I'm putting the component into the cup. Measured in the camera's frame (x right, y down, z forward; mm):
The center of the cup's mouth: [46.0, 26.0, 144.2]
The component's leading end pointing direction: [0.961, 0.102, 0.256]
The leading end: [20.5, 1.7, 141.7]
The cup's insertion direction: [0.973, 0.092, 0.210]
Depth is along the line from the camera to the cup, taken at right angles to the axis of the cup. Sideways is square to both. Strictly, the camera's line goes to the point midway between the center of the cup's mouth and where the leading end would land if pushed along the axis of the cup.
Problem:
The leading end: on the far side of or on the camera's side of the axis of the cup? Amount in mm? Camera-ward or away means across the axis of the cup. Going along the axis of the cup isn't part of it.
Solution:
1.6 mm to the far side
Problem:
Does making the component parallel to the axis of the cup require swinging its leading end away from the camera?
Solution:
No
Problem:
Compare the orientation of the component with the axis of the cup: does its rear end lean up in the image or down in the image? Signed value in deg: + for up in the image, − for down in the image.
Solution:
0
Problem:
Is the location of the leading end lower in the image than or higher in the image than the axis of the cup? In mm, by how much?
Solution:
22.0 mm higher
